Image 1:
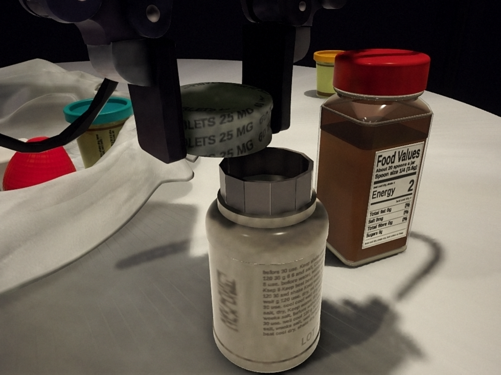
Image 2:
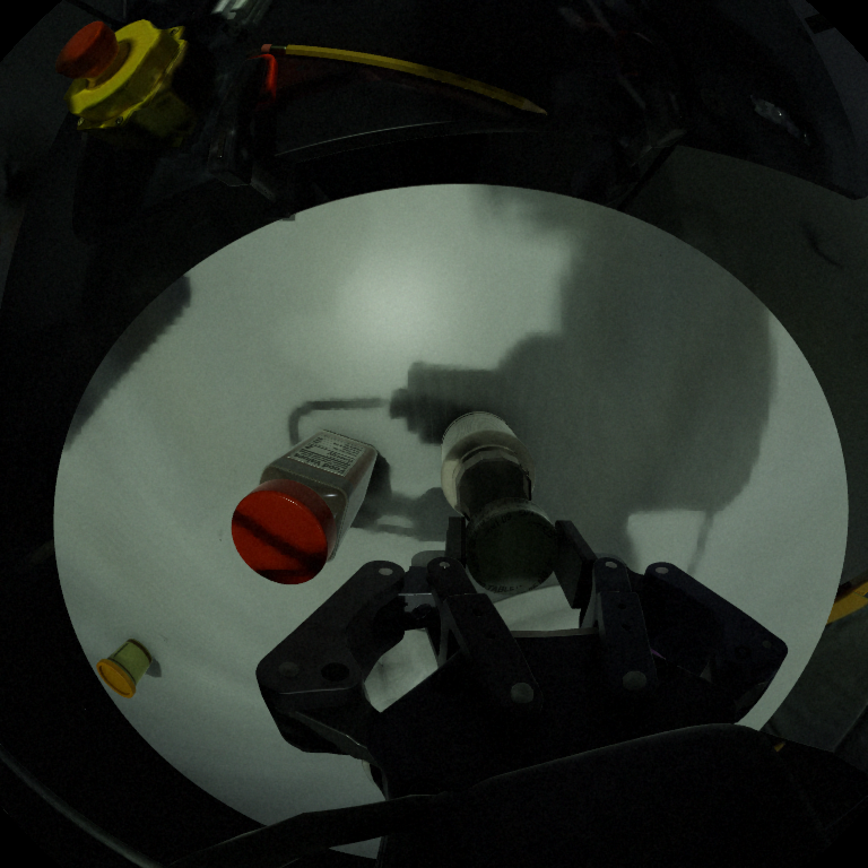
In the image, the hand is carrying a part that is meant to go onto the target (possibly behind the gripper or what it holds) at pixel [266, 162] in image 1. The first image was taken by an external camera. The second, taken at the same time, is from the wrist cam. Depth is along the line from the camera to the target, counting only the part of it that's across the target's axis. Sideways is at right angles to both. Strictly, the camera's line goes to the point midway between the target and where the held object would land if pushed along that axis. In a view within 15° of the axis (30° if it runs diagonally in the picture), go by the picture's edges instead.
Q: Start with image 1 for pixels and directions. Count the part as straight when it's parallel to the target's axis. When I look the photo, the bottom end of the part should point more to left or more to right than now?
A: right
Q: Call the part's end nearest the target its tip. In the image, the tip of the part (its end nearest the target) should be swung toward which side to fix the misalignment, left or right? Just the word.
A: right
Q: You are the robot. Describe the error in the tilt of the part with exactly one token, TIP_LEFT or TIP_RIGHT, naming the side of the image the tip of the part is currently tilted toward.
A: TIP_LEFT
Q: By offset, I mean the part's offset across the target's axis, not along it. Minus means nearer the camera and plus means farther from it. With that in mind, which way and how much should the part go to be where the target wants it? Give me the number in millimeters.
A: -10.0 mm
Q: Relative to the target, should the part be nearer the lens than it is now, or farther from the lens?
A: Nearer
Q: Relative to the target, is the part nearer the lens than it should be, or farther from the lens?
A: Farther
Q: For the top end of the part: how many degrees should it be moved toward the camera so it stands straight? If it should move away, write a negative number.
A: -2°
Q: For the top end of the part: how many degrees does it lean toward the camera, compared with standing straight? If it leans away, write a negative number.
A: +2°
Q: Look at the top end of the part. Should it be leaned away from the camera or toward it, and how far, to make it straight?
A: Away from the camera, 2 degrees
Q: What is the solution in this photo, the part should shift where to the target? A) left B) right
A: B
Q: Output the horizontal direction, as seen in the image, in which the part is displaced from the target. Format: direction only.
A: left
